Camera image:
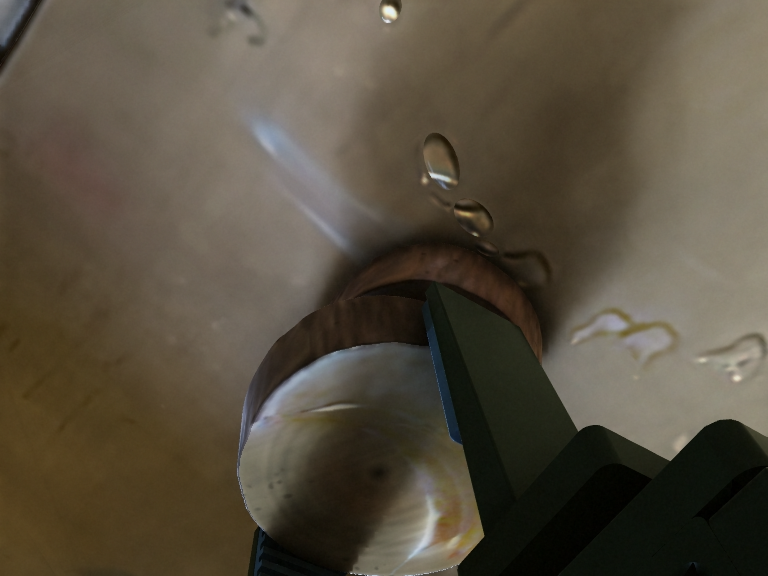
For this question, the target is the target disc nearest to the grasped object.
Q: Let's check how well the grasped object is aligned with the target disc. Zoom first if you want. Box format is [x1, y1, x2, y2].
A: [260, 136, 700, 576]
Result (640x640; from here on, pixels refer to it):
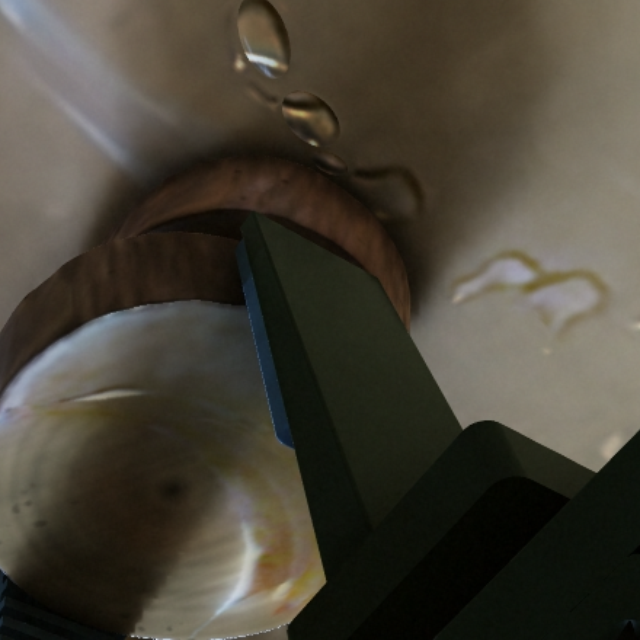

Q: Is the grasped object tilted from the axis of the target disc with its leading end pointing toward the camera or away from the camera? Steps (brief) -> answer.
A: Leading end at (184, 412)
10 mm back along its center line: (186, 451)
If it were straight, that would be at (170, 452)
The difference has a component of 3.9 px toward the camera
At about 4.28 px/mm, that's 3.9 / 4.28 = 0.9 mm
Its tail end leans asin(0.9 / 10) = 5° that way, so its leading end points away from the camera
Final answer: Away

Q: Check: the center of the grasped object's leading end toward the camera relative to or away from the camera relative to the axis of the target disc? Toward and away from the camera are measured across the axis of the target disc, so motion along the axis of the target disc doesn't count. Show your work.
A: Leading end at (184, 412), target disc at (212, 363)
Gap along the axis ≈ 10.8 mm
Pushed straight on, it lands at (197, 372)
Its miss has a component of 13.2 px away from the camera
Scale that way ≈ 4.16 px/mm
Offset = 13.2 / 4.16 = 3.2 mm
Final answer: Away

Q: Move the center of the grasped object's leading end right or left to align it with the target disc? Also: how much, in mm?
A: Right, 2.0 mm

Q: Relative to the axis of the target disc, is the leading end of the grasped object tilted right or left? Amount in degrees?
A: Left, 15°
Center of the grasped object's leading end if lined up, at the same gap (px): (199, 403)
